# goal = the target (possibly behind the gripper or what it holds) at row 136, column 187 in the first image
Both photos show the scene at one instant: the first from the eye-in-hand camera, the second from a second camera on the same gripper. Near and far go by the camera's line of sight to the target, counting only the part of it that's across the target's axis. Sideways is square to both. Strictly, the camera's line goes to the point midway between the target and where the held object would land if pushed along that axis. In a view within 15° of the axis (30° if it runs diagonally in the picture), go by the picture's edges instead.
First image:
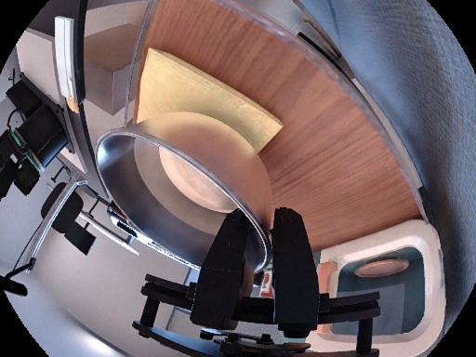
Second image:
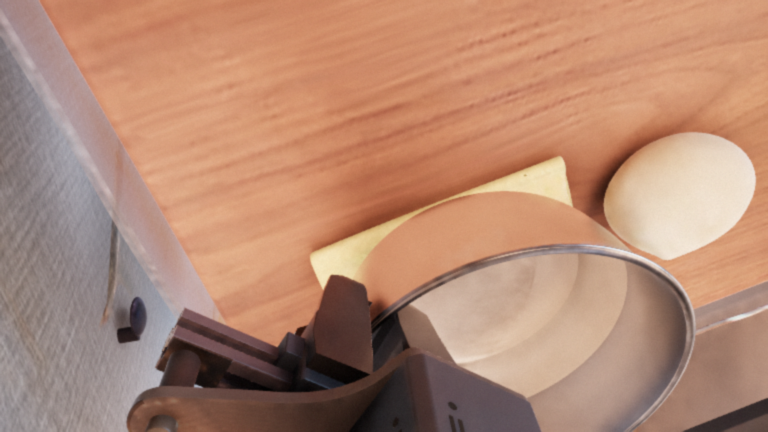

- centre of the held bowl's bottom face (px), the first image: (205, 172)
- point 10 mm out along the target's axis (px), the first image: (180, 144)
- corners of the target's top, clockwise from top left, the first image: (146, 46), (284, 126), (216, 194), (134, 145)
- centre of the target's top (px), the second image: (468, 307)
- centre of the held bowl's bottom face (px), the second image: (470, 287)
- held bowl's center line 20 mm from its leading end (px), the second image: (486, 326)
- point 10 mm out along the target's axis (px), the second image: (476, 322)
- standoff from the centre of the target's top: 2.01 cm
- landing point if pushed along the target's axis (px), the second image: (454, 259)
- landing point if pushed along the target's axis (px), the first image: (215, 153)

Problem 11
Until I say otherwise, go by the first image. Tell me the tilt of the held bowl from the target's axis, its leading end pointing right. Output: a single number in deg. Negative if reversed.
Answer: 7

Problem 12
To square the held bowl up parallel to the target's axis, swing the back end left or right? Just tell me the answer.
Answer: right

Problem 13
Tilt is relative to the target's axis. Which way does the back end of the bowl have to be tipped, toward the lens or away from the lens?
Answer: Away from the lens

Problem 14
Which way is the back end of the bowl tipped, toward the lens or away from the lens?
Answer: Toward the lens
